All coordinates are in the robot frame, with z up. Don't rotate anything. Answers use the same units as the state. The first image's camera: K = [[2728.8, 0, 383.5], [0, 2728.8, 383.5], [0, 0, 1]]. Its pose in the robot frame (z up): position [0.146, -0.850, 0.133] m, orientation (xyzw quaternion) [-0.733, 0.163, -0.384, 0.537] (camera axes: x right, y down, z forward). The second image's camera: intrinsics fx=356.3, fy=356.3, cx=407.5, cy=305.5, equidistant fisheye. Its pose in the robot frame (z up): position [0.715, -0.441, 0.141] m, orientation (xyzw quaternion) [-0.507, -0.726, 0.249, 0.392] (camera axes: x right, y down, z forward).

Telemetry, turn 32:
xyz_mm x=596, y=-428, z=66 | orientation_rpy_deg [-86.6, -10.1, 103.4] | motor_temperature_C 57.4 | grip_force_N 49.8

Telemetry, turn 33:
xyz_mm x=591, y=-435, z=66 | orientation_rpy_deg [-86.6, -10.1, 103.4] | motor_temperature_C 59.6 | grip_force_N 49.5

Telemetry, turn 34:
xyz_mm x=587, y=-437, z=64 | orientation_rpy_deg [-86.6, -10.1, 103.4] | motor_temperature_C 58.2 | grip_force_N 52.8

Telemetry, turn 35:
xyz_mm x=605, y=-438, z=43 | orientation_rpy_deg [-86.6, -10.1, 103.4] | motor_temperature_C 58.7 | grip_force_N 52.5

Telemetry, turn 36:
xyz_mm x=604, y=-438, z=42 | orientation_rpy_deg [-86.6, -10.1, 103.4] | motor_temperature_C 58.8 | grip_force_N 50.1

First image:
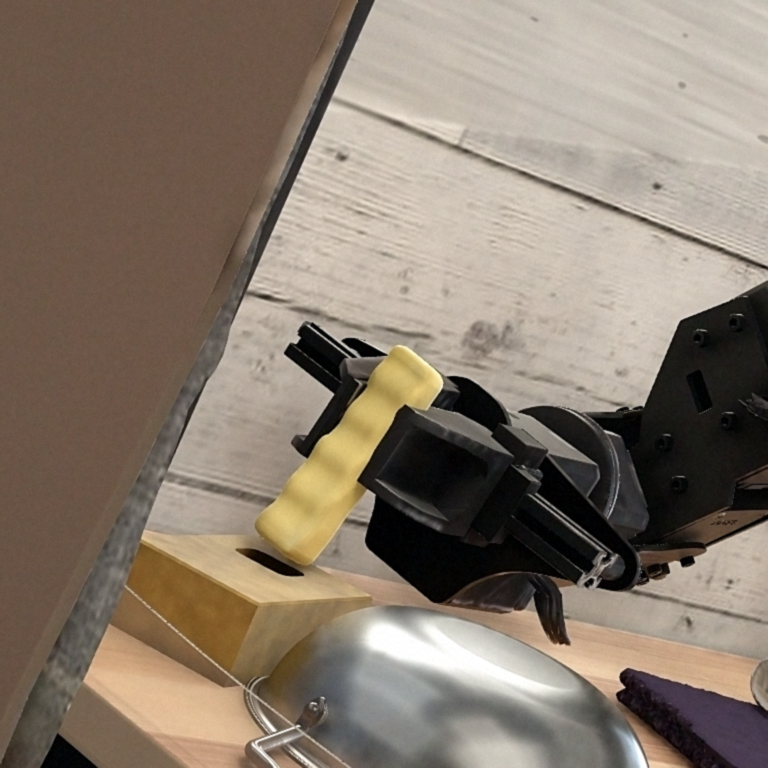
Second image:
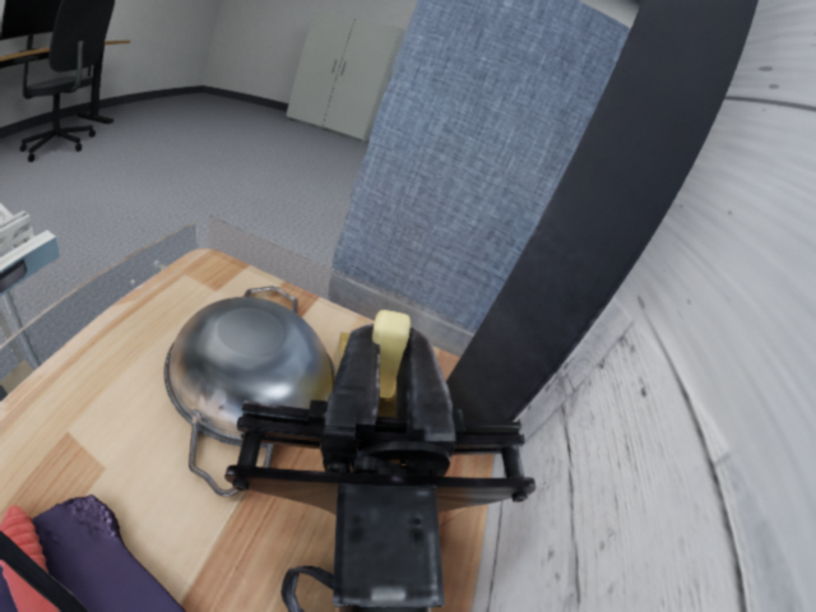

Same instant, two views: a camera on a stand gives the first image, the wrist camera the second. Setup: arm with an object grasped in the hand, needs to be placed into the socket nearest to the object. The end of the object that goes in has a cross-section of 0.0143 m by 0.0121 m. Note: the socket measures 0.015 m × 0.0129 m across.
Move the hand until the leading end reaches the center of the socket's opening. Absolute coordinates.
x=603, y=-438, z=39
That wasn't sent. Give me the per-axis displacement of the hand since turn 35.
x=-1, y=0, z=-1
